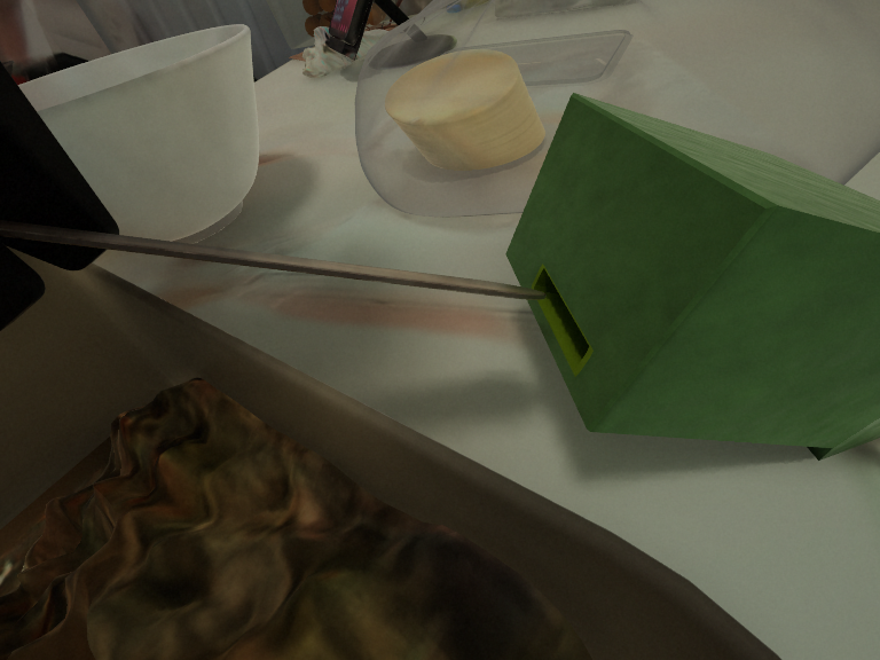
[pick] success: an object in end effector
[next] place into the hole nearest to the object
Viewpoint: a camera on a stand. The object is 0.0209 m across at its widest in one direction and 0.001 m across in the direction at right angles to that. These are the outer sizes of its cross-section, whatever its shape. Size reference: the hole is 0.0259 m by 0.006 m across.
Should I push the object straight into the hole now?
Not yet. Roll the object 28° clockwise, as seen from its rear end. Move the object 3.5 mm toward the bottom of the picture. Then guide it straight in.

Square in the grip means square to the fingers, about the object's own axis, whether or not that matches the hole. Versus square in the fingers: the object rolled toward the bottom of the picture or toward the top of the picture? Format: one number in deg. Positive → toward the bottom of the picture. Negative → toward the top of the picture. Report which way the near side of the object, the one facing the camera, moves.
-20
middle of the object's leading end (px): (539, 293)
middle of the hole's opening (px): (557, 314)
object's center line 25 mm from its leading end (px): (413, 277)
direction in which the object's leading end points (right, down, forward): [0.97, 0.09, 0.24]
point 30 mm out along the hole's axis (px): (411, 292)
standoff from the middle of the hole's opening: 5.4 mm
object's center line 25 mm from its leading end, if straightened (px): (413, 273)
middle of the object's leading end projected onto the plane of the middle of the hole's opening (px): (563, 297)
